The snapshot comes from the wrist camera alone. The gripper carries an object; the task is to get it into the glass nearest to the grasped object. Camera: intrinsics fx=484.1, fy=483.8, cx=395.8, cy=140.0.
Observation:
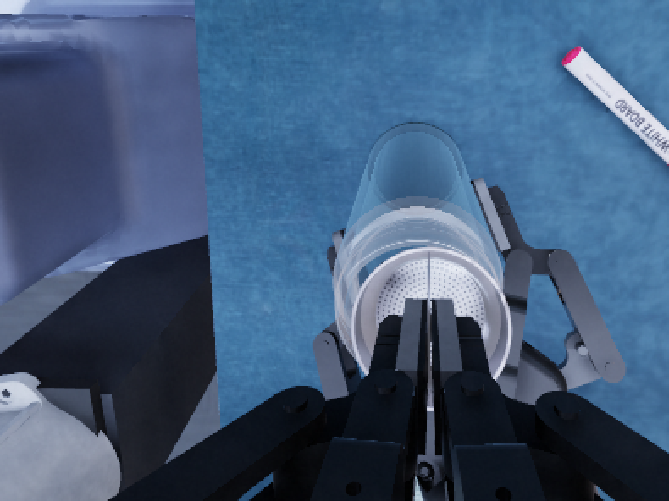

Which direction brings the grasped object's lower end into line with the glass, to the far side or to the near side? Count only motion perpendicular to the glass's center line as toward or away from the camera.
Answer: Far side
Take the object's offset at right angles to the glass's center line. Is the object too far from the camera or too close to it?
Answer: Too close to the camera, by 6.5 mm.
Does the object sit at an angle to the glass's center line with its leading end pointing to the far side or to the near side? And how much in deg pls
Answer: 16° to the far side
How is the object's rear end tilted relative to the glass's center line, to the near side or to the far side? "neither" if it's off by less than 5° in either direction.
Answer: Near side
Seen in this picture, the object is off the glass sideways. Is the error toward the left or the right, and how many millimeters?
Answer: Toward the right, 4.2 mm
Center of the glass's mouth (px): (418, 315)
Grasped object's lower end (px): (430, 314)
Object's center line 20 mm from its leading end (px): (430, 334)
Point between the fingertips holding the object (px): (429, 339)
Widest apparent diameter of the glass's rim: 151 px
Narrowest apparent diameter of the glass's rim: 132 px
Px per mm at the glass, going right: 2.7
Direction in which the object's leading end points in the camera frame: [0.06, 0.05, 1.00]
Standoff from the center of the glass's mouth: 9.2 mm
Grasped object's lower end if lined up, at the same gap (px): (418, 331)
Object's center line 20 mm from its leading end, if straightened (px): (432, 352)
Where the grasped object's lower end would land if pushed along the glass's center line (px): (429, 299)
